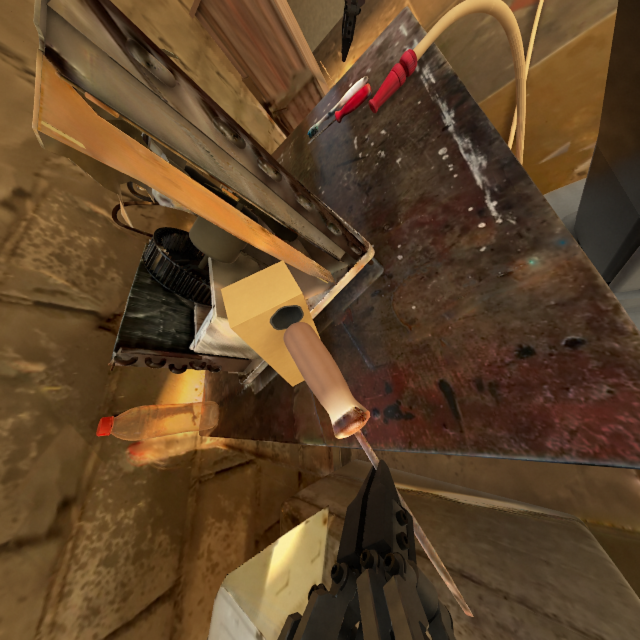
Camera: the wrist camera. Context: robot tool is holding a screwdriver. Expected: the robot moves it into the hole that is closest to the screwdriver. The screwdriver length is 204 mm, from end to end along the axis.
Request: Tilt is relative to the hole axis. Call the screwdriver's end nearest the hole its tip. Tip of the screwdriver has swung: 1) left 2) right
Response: 1

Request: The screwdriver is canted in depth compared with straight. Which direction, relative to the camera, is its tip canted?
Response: Toward the camera

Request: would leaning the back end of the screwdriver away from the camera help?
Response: no

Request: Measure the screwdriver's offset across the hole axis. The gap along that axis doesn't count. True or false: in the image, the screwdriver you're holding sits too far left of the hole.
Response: False

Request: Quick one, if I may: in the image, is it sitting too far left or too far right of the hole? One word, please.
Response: right

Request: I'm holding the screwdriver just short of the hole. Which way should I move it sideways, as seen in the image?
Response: Left.
